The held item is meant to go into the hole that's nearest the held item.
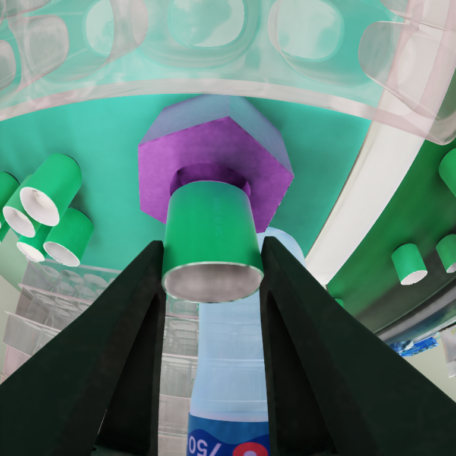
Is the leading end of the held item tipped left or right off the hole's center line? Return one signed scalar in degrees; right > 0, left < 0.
-7
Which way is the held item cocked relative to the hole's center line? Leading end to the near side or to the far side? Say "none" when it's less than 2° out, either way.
none
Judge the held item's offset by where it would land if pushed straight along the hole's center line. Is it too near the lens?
No
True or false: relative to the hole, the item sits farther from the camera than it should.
True
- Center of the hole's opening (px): (209, 194)
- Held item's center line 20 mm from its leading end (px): (210, 244)
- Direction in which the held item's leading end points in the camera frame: [-0.08, -0.77, 0.63]
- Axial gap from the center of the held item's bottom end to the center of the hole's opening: 3 mm
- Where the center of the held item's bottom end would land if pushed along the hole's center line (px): (209, 197)
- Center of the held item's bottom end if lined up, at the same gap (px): (208, 199)
